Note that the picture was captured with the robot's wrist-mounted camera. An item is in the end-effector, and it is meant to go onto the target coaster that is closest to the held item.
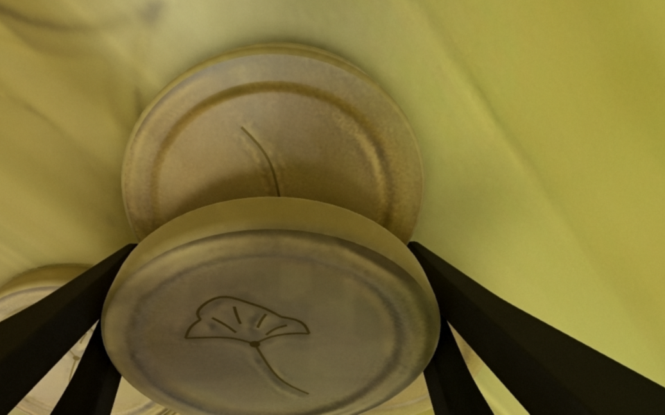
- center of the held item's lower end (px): (273, 317)
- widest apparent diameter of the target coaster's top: 307 px
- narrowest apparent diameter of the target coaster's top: 266 px
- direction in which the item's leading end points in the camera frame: [-0.01, -0.50, 0.86]
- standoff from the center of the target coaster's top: 12.2 mm
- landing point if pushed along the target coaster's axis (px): (273, 283)
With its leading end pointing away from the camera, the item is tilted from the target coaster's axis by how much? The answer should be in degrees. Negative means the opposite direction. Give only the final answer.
-6
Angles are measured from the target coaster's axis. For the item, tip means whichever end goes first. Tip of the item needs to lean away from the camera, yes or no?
Yes
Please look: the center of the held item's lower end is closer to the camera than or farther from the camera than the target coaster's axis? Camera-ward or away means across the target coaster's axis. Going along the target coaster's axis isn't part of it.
farther
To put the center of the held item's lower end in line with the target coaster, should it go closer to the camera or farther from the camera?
closer
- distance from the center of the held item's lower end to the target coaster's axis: 26.3 mm
